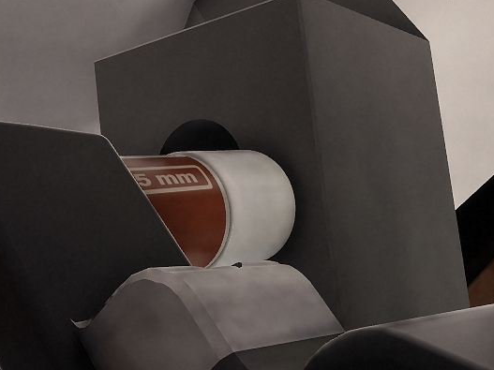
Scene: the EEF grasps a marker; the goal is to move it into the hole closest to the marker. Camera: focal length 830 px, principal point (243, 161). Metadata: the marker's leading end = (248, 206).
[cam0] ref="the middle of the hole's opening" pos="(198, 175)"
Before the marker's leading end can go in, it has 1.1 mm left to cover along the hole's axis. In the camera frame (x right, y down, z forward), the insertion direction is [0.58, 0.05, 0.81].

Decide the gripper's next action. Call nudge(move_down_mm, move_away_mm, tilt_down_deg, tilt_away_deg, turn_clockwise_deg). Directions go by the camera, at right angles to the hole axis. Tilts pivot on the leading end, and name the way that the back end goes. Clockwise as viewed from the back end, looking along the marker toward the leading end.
nudge(-4.9, 11.3, -4, 1, 0)
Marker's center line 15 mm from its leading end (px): (190, 213)
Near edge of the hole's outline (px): (243, 175)
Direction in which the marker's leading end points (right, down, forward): [0.56, -0.02, 0.82]
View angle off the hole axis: 39.0°
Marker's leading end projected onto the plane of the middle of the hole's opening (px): (251, 206)
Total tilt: 4.3°
